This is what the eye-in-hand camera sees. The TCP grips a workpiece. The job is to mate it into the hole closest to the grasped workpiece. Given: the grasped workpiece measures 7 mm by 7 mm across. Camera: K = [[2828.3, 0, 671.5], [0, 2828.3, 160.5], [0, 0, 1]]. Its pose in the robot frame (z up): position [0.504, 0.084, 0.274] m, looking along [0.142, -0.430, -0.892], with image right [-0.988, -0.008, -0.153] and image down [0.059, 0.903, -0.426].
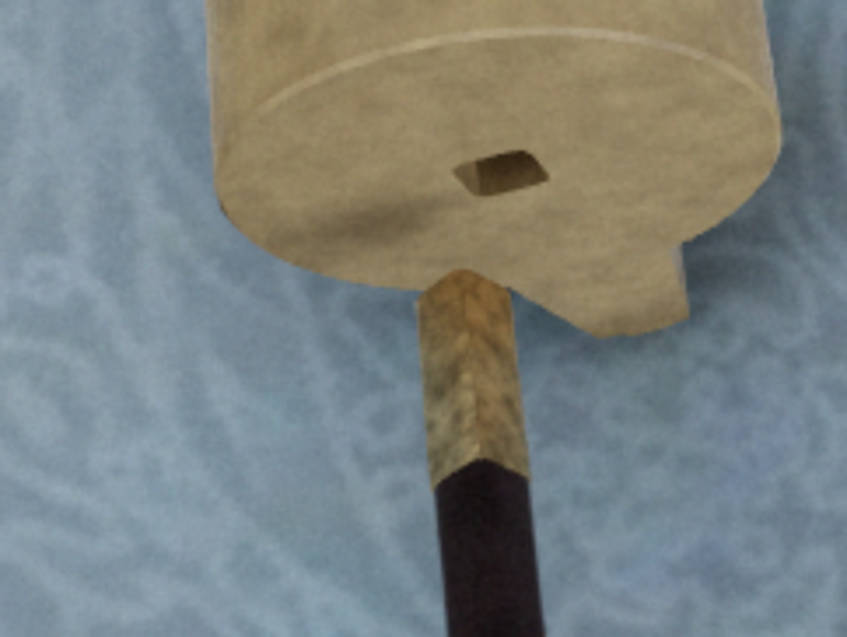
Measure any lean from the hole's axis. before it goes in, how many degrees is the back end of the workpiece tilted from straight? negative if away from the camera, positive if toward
+15°

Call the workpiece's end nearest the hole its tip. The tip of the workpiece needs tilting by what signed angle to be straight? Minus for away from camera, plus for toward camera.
+15°

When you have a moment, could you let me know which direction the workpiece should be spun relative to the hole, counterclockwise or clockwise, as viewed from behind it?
Clockwise

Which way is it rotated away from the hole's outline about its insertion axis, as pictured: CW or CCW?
CCW

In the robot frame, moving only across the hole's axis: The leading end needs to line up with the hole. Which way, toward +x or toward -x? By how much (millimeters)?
-x, 5 mm

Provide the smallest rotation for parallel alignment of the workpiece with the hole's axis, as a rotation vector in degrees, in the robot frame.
[-14, -2, -3]

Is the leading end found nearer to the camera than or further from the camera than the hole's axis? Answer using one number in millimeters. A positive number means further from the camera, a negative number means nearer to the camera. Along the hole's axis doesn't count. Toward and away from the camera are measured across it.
3

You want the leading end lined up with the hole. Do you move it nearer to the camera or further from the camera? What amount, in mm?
Nearer, 3 mm
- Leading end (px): x=461, y=290
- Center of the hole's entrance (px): x=501, y=174
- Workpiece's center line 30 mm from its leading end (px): x=489, y=565
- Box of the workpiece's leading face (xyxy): [407, 255, 515, 323]
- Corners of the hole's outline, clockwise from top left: x=447, y=167, x=525, y=147, x=554, y=180, x=477, y=199
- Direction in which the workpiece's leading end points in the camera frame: [-0.13, -0.75, 0.65]
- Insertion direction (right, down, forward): [-0.12, -0.89, 0.44]
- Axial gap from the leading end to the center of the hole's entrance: 10 mm
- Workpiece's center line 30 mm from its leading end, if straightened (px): x=490, y=603
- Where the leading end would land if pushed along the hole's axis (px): x=452, y=193
